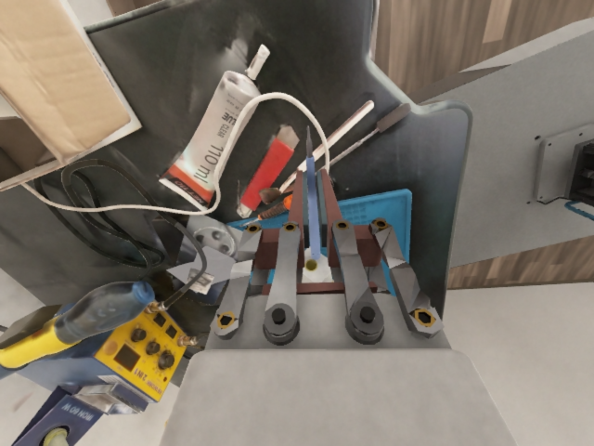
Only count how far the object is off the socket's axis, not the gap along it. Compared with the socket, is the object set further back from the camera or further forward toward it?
Further back
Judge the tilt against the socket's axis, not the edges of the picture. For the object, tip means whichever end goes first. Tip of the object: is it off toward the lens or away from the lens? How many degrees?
Toward the lens, 8°
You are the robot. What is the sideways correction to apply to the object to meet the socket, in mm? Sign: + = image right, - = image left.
-6 mm
